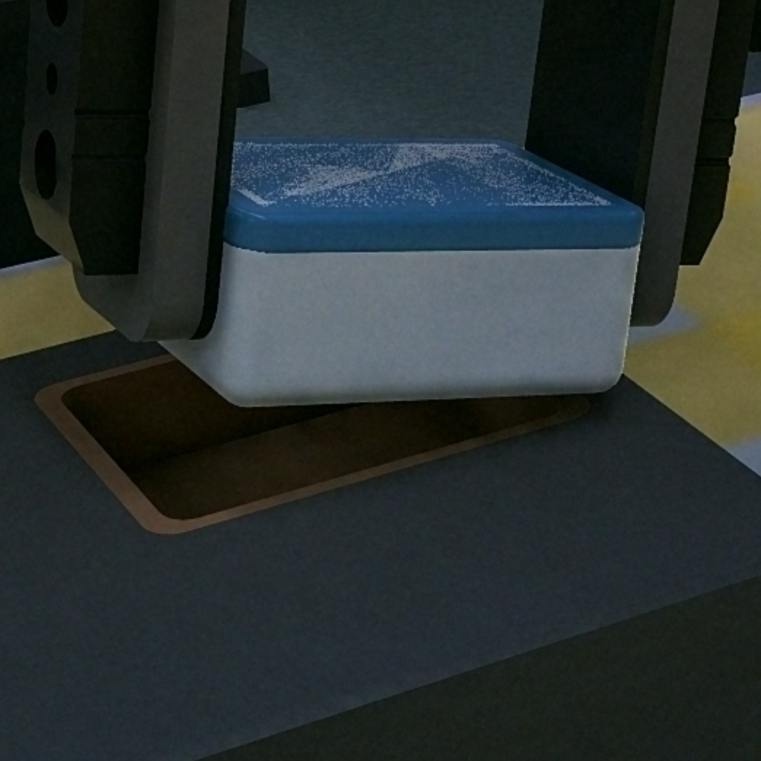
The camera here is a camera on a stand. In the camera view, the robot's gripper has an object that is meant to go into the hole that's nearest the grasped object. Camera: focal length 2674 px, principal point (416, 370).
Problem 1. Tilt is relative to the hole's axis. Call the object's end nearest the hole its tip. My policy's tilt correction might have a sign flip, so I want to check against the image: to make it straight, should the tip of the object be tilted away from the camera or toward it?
The tip should be tilted away from the camera.
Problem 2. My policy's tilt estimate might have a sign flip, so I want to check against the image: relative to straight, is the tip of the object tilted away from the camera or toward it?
The tip is tilted toward the camera.
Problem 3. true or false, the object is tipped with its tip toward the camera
true
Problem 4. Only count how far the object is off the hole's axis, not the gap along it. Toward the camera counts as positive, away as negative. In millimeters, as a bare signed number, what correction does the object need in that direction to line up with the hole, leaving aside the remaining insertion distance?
-3.4
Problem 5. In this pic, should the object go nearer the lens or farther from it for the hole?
Farther
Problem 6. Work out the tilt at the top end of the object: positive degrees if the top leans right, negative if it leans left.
+9°
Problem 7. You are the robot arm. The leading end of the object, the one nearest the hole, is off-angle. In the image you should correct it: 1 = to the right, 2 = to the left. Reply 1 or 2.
1
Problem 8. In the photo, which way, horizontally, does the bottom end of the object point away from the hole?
Left
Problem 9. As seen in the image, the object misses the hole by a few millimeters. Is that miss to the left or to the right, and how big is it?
To the right, 6.1 mm
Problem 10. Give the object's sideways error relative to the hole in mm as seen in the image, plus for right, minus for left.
+6.1 mm
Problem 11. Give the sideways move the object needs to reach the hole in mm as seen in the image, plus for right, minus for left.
-6.1 mm
